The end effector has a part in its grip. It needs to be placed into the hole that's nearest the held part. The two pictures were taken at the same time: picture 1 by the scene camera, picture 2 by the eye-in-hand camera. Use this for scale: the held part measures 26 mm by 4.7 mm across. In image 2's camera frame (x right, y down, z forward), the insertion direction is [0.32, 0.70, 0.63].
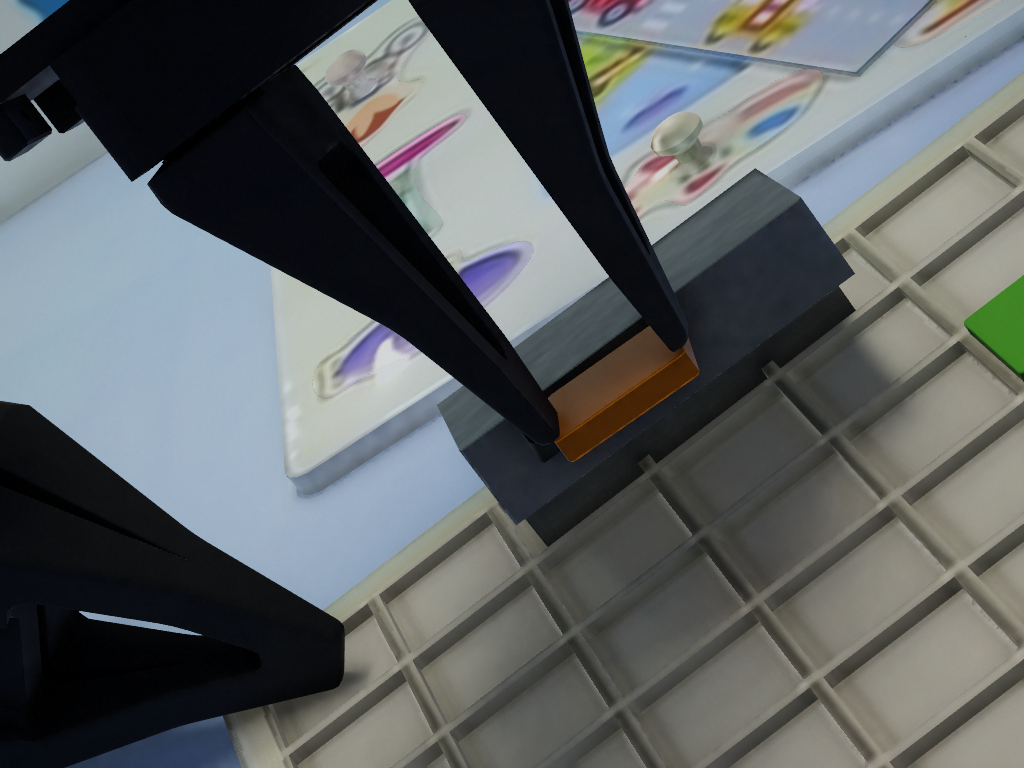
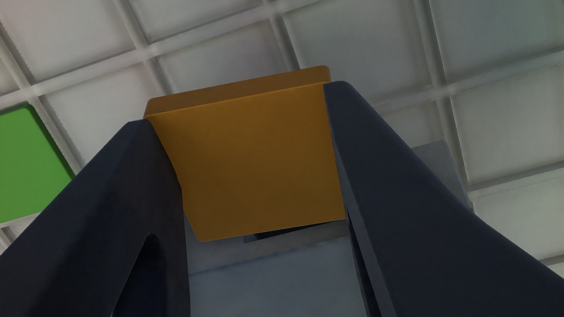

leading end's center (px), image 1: (616, 364)
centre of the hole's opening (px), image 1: (597, 400)
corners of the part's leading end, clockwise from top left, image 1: (546, 397), (671, 309), (687, 331), (562, 418)
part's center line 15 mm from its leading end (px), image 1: (622, 389)
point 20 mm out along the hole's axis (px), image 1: (615, 424)
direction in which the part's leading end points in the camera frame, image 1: [-0.03, -0.28, 0.96]
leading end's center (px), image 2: (275, 220)
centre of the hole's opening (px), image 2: (319, 210)
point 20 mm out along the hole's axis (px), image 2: (281, 124)
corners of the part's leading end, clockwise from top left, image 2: (200, 222), (352, 197), (356, 218), (198, 243)
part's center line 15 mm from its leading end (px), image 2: (254, 151)
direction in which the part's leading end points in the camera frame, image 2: [0.20, 0.74, 0.64]
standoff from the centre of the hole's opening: 4.7 mm
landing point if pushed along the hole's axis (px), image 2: (285, 237)
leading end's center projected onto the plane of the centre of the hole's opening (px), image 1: (612, 359)
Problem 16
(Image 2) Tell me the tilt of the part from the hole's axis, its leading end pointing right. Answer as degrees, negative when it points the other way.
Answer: -7
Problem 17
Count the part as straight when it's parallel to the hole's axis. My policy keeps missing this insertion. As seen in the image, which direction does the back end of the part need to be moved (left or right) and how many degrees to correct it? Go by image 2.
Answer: Left, 7 degrees
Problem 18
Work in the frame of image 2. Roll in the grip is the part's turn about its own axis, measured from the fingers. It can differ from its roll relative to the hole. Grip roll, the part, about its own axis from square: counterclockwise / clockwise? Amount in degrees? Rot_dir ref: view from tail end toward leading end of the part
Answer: 1° clockwise
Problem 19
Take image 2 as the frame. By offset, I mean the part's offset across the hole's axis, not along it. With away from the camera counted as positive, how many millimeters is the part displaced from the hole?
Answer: -2.4 mm
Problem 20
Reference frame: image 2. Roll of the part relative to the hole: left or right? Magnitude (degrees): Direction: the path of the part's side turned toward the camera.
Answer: 0°
